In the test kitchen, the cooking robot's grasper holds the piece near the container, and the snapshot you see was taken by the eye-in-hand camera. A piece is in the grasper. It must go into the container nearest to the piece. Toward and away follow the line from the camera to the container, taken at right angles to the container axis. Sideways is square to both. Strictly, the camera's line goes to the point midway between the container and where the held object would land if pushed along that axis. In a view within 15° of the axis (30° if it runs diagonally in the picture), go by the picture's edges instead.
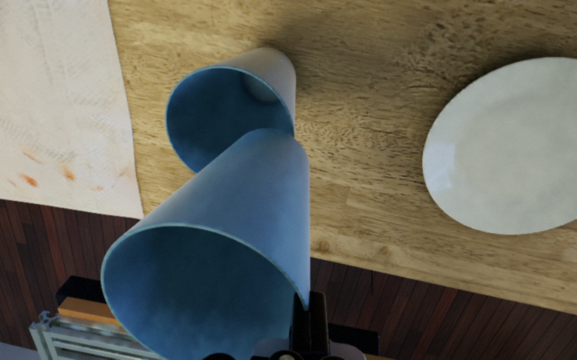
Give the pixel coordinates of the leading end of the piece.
(270, 163)
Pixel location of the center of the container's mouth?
(228, 132)
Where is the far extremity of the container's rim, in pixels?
(205, 178)
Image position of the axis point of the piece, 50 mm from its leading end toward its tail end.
(251, 204)
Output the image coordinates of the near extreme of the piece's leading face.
(288, 133)
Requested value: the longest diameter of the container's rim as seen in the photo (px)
131 px
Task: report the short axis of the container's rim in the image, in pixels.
111 px
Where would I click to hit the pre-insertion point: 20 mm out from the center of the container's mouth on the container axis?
(218, 145)
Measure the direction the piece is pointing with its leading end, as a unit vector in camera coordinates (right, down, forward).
[0.18, -0.50, 0.84]
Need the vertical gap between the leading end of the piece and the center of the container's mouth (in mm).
1.4 mm
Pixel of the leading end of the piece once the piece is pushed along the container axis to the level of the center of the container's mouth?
(271, 162)
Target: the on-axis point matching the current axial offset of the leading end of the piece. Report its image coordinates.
(227, 133)
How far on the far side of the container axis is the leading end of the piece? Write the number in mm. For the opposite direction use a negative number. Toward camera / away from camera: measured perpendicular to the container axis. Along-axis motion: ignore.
4.2
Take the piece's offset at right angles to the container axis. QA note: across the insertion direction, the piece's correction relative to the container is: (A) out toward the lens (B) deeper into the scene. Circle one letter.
A
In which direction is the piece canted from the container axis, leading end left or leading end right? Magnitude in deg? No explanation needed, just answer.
Right, 1 degree
